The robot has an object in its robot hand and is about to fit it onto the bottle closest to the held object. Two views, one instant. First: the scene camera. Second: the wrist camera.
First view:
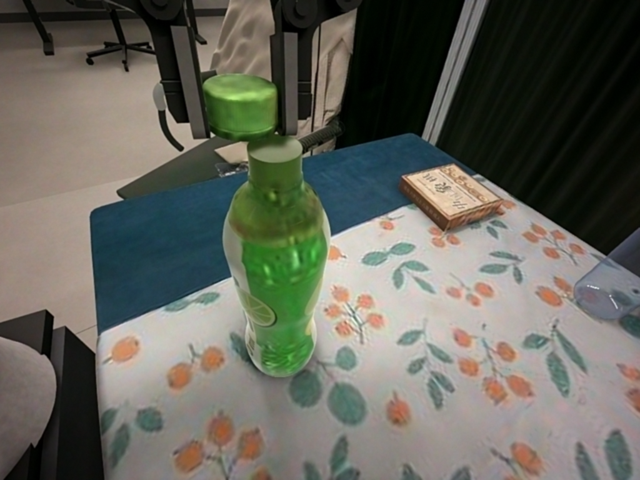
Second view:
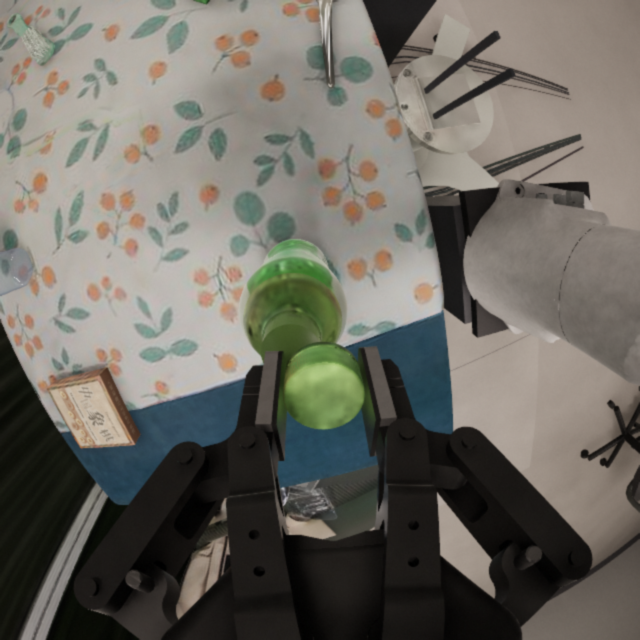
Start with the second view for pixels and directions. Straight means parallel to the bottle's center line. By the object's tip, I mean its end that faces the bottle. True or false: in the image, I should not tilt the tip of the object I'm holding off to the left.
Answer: False

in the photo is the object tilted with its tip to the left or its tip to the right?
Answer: right

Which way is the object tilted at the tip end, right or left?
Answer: Right

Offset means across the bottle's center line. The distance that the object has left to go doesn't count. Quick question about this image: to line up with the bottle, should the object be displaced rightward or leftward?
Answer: It should be displaced leftward.

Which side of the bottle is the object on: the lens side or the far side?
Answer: the far side

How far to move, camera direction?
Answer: 7.4 mm toward the camera.

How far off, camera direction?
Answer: 7.4 mm too far from the camera.
